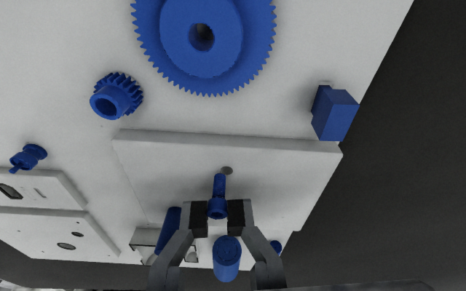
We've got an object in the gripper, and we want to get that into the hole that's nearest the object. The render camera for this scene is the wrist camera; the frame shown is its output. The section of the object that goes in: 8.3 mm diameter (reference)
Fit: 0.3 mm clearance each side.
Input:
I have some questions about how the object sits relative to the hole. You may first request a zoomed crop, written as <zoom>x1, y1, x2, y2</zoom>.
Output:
<zoom>160, 120, 260, 220</zoom>
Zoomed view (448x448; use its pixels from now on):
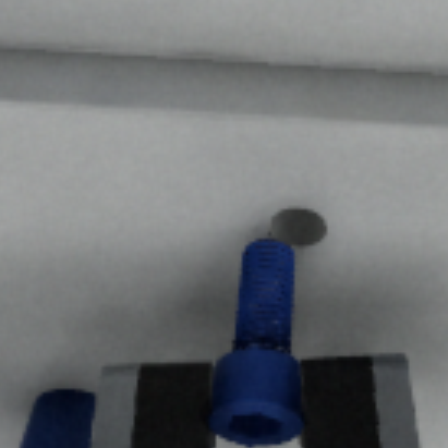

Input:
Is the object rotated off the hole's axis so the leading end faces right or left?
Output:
Left

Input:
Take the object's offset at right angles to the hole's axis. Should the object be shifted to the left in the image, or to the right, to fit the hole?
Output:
It should be shifted to the right.

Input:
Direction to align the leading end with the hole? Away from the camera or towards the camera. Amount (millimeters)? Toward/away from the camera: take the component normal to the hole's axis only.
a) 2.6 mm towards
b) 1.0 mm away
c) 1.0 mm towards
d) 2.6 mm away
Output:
a

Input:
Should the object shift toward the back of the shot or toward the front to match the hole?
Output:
Toward the front

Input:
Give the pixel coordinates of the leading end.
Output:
(268, 253)

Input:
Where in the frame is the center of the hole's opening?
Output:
(297, 228)

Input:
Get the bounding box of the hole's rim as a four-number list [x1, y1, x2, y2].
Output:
[269, 208, 326, 247]

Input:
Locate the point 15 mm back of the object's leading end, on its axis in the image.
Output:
(262, 337)

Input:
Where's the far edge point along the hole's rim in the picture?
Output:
(295, 247)

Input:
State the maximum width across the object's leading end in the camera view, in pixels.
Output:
53

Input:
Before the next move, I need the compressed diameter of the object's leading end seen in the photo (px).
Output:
32

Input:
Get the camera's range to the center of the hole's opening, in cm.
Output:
13.9 cm

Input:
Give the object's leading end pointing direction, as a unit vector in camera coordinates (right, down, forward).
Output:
[0.01, -0.70, 0.72]

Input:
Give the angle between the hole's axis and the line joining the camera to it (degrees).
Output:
47.9

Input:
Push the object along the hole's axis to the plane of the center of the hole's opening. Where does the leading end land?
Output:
(270, 236)
